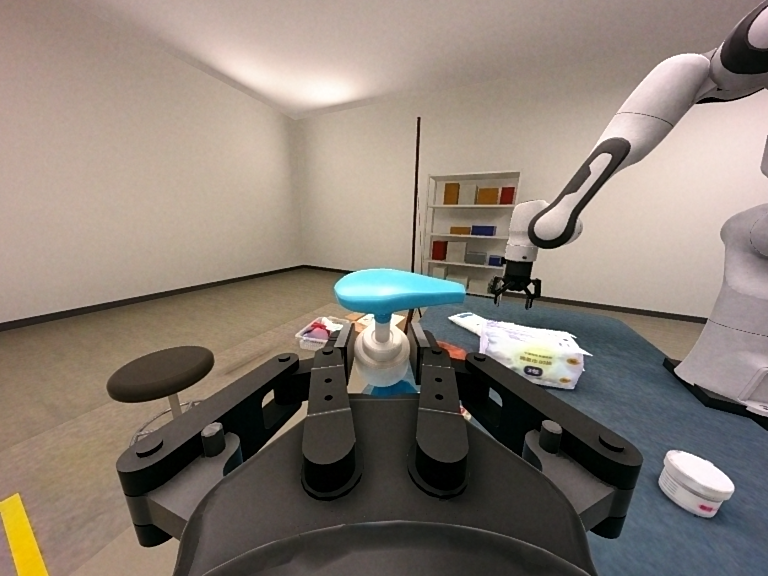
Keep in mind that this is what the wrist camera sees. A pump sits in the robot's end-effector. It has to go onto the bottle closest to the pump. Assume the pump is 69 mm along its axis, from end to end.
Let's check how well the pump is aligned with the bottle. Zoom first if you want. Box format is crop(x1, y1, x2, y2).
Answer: crop(260, 240, 480, 460)
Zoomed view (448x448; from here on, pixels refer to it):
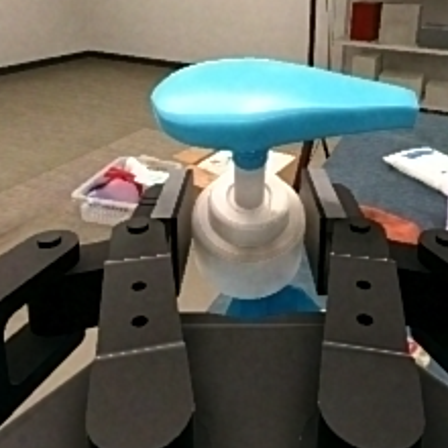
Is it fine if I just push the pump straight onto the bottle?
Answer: No. Swing the pump's upper end 24.0 degrees away from the camera, pivoting on its lower end. Shift the pump 9.1 mm right and 13.3 mm toward the camera. Then guide it straight on.
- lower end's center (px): (248, 247)
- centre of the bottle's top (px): (273, 311)
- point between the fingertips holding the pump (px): (247, 204)
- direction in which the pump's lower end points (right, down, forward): [-0.02, 0.77, 0.64]
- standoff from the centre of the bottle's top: 13.4 mm
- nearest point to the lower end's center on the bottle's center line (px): (275, 273)
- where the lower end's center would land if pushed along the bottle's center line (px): (246, 282)
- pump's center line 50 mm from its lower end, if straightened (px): (252, 102)
